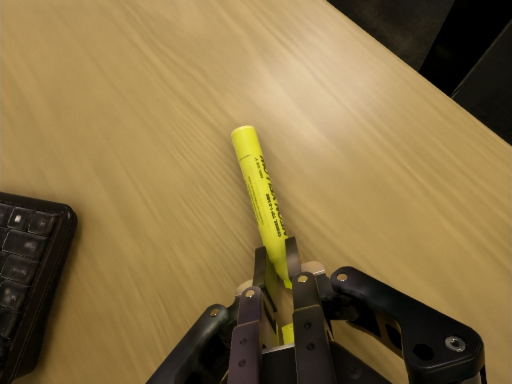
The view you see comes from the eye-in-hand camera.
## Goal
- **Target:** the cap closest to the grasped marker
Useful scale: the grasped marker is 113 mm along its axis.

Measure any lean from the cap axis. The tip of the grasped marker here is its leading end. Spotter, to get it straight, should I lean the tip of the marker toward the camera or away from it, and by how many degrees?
Toward the camera, 4°

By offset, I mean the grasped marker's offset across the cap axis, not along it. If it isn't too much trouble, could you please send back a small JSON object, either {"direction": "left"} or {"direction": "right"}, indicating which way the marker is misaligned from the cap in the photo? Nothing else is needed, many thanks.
{"direction": "right"}

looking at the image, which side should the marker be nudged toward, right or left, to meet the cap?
left

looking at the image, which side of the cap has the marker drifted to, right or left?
right
